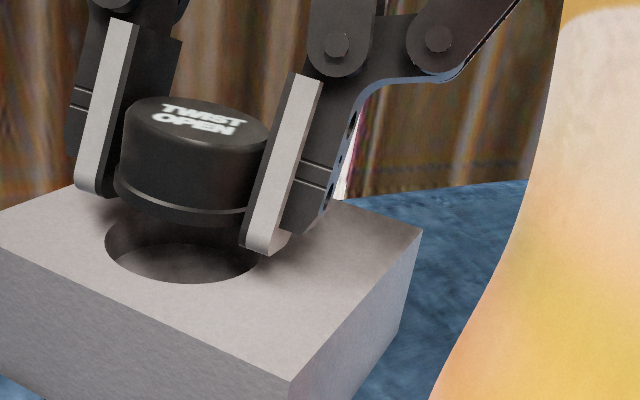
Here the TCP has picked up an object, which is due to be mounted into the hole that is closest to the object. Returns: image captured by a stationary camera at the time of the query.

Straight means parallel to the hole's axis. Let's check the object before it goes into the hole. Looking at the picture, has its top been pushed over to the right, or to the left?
Right
